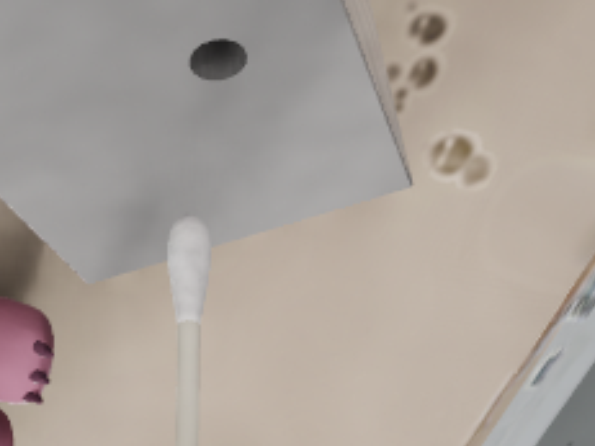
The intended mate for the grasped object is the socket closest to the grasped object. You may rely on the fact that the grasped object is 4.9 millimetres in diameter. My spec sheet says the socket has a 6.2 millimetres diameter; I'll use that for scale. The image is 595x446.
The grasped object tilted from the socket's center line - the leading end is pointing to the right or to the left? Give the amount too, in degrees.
6 deg right
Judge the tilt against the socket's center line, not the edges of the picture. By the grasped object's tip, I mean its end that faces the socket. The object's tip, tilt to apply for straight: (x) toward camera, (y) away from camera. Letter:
y
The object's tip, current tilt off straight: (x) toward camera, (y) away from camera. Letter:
x
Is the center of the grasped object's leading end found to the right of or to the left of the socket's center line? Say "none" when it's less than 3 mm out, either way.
left
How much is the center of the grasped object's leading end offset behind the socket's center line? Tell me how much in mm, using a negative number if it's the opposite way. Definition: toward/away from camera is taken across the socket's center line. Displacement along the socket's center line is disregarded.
14
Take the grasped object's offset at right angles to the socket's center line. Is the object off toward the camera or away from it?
away
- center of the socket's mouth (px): [218, 60]
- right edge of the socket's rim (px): [247, 56]
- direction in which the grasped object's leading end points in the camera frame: [0.00, -0.91, 0.42]
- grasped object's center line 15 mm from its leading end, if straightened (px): [203, 330]
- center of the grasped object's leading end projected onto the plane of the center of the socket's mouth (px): [182, 149]
